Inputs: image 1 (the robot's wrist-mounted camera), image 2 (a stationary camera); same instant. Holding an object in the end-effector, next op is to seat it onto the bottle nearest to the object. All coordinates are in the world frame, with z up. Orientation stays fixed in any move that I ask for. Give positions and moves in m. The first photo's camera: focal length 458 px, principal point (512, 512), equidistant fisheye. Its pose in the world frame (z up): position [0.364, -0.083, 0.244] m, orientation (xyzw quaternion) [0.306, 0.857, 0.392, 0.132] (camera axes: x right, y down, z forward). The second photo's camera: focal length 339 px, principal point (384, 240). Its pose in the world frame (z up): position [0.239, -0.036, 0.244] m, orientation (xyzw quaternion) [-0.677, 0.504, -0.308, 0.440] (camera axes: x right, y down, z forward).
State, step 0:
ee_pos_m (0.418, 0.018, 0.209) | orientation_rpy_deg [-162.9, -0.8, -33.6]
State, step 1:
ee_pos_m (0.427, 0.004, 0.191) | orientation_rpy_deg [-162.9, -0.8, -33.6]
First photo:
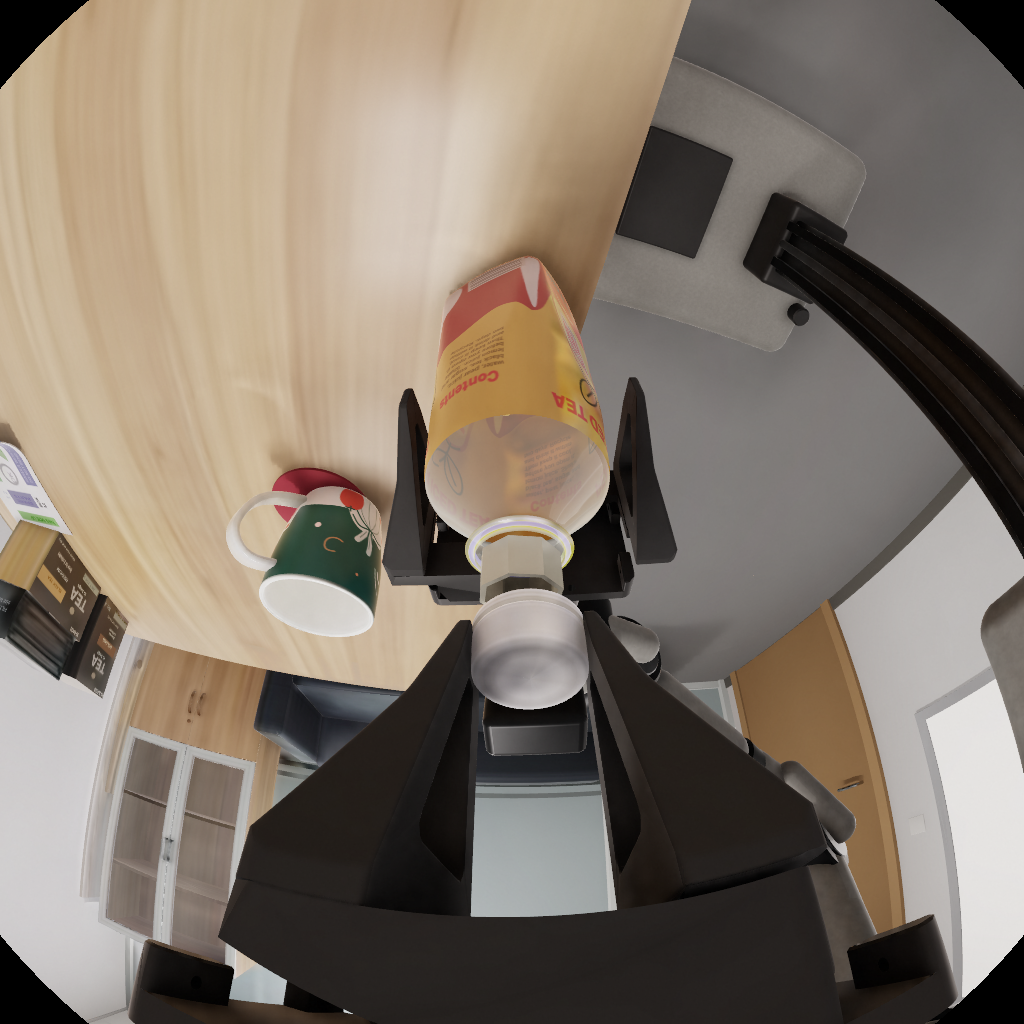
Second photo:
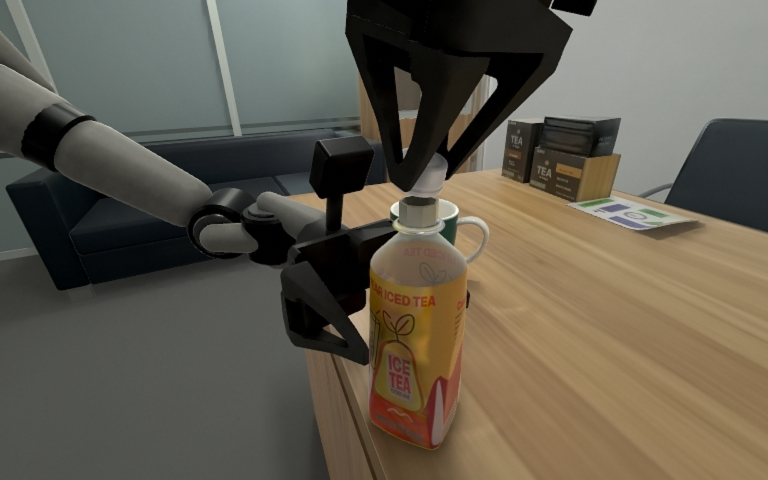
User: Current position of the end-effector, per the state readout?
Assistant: (0.427, 0.004, 0.191)

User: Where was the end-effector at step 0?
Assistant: (0.418, 0.018, 0.209)

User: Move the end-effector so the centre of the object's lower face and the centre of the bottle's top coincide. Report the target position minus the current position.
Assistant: (0.001, -0.001, -0.011)
